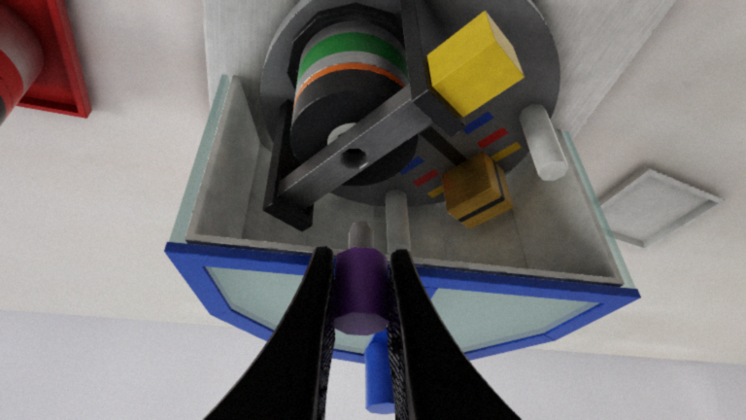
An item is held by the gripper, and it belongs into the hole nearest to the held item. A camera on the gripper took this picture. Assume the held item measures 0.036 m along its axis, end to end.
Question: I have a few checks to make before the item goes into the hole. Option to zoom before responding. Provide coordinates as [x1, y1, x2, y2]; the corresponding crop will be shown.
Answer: [210, 110, 440, 340]
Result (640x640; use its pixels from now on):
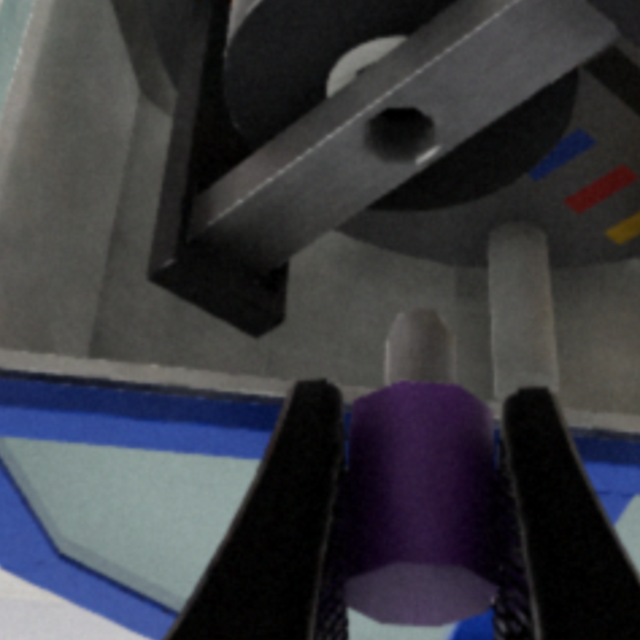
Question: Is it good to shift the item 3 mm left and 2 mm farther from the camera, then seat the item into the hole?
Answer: Yes. It's already straight, so go ahead.
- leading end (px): [420, 320]
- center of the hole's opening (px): [401, 136]
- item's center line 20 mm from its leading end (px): [420, 463]
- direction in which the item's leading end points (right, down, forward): [-0.01, -0.79, 0.61]
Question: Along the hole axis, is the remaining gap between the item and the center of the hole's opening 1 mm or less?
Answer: no
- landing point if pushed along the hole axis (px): [419, 124]
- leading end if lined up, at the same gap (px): [399, 331]
